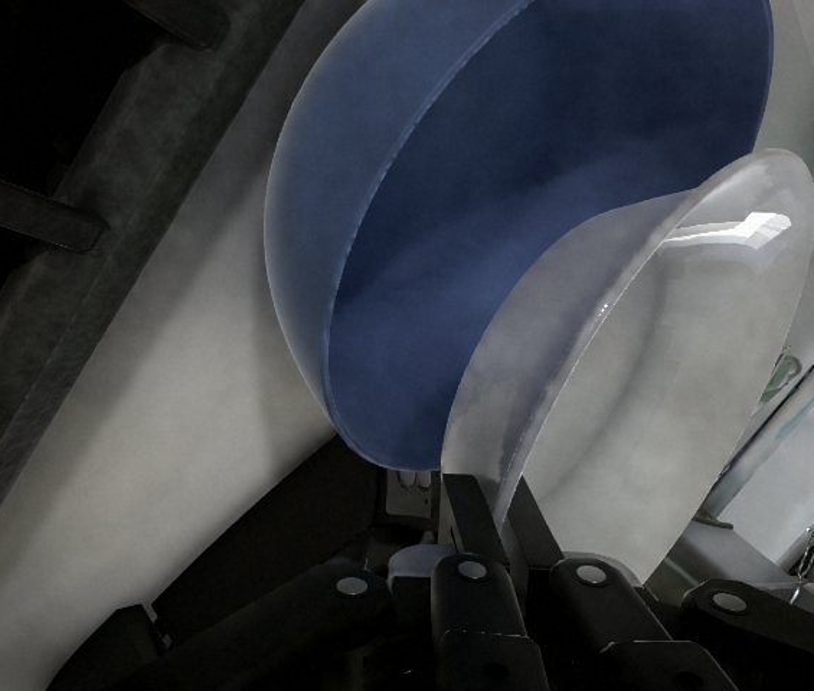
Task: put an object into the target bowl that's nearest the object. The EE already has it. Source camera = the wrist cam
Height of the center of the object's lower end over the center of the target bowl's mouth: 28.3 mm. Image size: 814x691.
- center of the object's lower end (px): (550, 375)
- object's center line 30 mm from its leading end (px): (654, 430)
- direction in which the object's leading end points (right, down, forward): [-0.68, -0.42, 0.60]
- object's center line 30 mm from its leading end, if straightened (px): (641, 448)
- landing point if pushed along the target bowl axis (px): (478, 316)
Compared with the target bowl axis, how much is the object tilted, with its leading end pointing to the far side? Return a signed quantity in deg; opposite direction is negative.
-1
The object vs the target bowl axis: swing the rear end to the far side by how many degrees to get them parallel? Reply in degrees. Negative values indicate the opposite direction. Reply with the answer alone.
-1
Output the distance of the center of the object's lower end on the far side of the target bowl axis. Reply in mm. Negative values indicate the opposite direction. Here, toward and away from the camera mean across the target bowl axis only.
-14.8
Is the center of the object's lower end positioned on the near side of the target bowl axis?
yes
